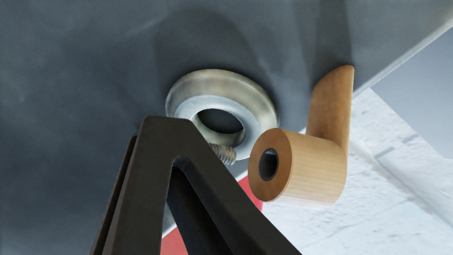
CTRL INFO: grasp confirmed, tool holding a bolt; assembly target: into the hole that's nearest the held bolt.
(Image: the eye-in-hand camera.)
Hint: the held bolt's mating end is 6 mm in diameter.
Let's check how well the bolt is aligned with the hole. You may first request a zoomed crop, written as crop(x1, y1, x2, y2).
crop(190, 110, 290, 210)
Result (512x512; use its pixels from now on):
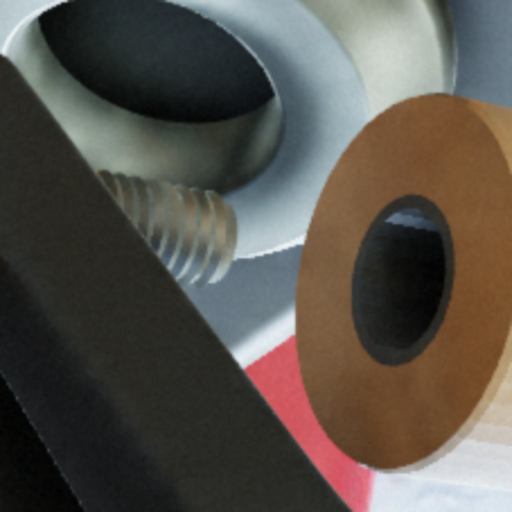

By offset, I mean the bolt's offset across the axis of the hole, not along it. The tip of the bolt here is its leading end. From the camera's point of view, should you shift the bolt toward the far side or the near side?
The near side

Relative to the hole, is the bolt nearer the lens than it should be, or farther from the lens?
Farther

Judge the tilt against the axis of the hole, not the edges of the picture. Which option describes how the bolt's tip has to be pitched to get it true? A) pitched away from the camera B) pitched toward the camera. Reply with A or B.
A

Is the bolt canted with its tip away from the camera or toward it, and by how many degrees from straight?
Tip toward the camera, 5°
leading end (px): [218, 242]
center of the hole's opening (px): [401, 279]
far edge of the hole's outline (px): [360, 272]
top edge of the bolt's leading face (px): [227, 192]
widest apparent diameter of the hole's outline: 145 px
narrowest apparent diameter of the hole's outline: 84 px
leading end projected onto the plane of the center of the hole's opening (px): [330, 263]
